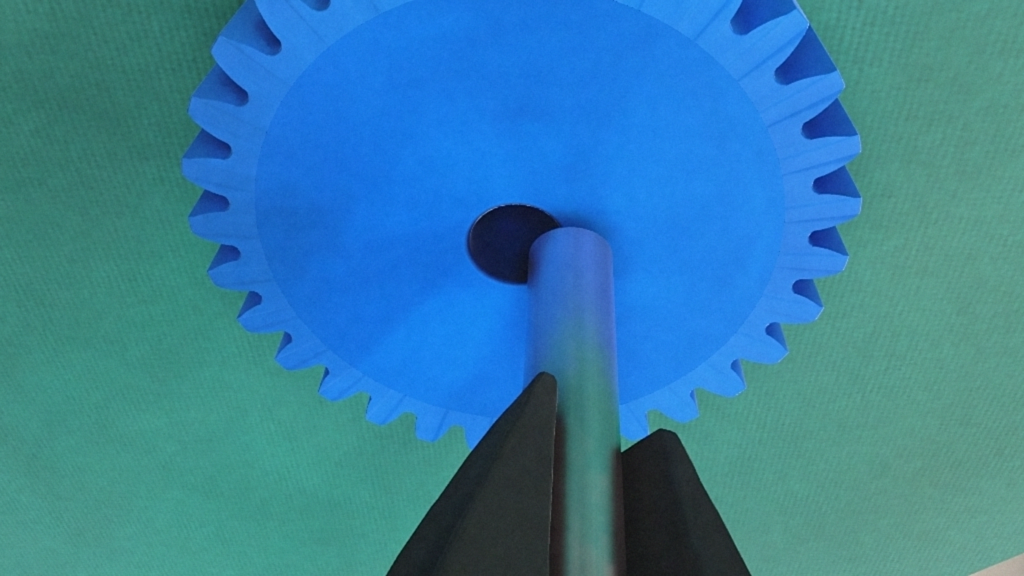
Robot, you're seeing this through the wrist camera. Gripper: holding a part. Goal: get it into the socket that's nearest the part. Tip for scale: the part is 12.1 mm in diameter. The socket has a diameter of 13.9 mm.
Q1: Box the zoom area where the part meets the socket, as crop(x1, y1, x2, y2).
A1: crop(340, 116, 800, 576)
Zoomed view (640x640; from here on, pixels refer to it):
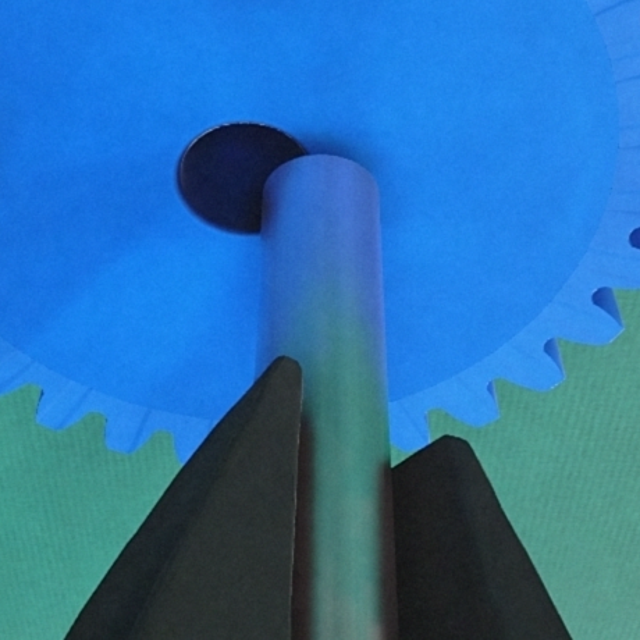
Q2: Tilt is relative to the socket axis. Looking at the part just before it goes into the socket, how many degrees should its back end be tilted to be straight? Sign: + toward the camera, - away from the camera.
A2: +9.5°
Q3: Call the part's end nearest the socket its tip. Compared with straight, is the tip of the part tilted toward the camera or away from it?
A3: The tip is tilted 9.5° toward the camera.
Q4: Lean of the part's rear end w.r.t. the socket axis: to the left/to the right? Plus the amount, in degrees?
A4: left, 0.3°
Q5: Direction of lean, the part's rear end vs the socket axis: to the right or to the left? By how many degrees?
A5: left, 0.3°
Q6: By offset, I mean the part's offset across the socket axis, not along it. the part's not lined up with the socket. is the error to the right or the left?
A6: to the right
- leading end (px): (320, 192)
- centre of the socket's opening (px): (245, 180)
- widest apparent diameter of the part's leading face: 116 px
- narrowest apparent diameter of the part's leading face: 79 px
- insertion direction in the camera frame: [0.04, -0.64, 0.77]
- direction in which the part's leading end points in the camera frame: [0.05, -0.76, 0.65]
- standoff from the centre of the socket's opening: 1.9 mm
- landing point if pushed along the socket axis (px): (320, 182)
